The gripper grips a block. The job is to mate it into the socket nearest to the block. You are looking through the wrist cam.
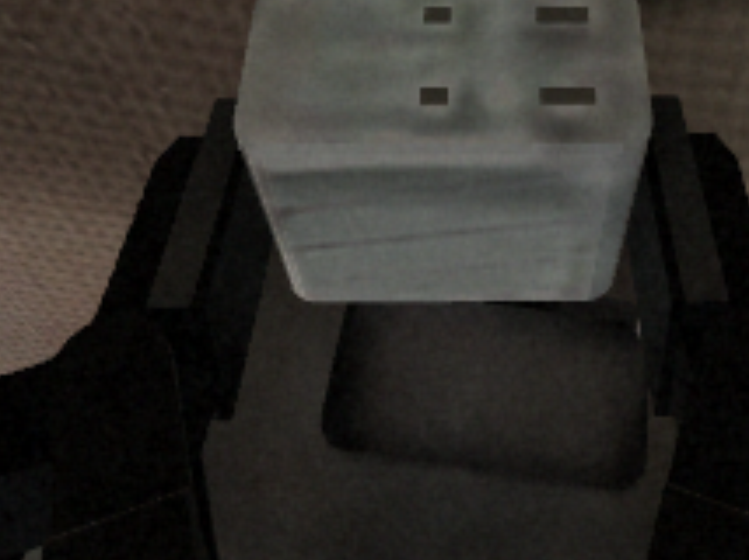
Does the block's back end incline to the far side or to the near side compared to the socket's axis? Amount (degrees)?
Near side, 1 deg

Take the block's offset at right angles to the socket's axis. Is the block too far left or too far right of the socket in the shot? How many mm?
Left, 6.1 mm

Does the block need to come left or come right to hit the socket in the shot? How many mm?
Right, 6.1 mm

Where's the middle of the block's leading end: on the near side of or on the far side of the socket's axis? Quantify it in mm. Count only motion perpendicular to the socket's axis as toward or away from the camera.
Far side, 13.4 mm

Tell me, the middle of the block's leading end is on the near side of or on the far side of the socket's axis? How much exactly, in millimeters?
Far side, 13.4 mm

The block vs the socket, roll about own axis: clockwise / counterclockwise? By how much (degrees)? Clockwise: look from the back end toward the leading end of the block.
Counterclockwise, 8 deg

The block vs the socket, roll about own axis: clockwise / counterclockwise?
Counterclockwise

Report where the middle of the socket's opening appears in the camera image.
[490, 371]

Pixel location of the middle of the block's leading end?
[453, 222]

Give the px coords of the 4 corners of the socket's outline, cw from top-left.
[355, 264], [651, 303], [645, 496], [313, 447]

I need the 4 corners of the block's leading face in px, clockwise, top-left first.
[306, 149], [602, 148], [616, 303], [286, 305]

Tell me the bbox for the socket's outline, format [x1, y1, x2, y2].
[313, 264, 651, 496]

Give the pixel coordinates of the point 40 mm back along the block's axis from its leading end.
[447, 94]

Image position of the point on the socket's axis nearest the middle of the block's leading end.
[492, 300]

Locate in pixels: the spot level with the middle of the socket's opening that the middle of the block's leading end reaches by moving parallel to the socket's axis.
[457, 300]

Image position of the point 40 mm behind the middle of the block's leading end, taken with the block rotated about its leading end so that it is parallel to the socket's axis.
[448, 92]

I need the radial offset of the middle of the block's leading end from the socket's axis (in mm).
14.7 mm
